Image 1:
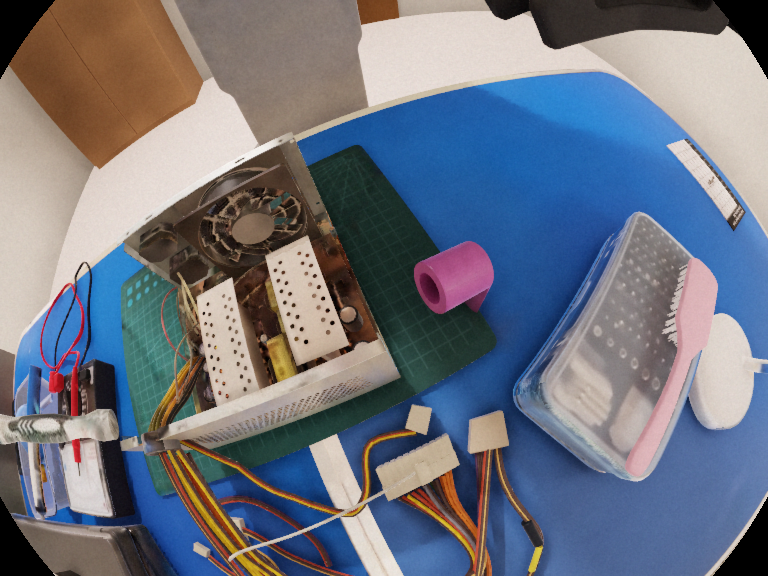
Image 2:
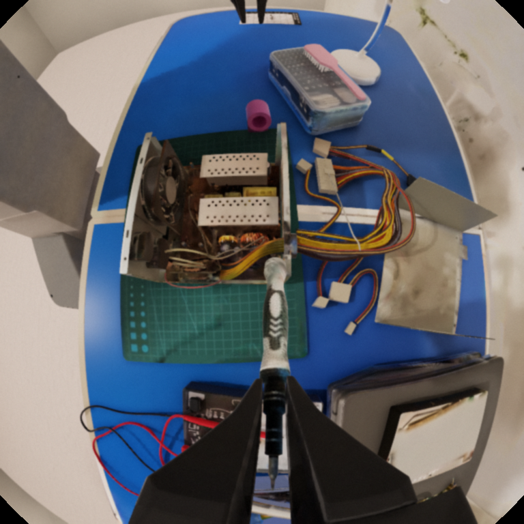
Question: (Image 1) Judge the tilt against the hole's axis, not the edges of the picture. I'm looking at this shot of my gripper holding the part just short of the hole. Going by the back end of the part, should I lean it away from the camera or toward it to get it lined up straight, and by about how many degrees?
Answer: Away from the camera, 20.0°
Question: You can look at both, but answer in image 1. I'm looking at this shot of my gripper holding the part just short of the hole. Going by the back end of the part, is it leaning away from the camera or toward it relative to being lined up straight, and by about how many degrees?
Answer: Toward the camera, 20.0°
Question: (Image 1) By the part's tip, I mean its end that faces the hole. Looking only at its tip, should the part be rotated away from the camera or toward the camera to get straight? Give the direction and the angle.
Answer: Toward the camera, 20.0°
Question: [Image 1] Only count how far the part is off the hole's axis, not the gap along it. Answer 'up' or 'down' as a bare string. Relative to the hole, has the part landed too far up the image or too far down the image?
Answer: up
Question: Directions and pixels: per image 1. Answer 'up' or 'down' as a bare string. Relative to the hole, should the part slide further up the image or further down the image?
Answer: down
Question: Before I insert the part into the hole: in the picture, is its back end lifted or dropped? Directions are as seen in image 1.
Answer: Lifted
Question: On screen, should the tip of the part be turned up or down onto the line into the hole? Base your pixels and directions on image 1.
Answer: up
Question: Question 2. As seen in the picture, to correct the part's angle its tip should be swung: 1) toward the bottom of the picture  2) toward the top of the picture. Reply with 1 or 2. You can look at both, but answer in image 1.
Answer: 2
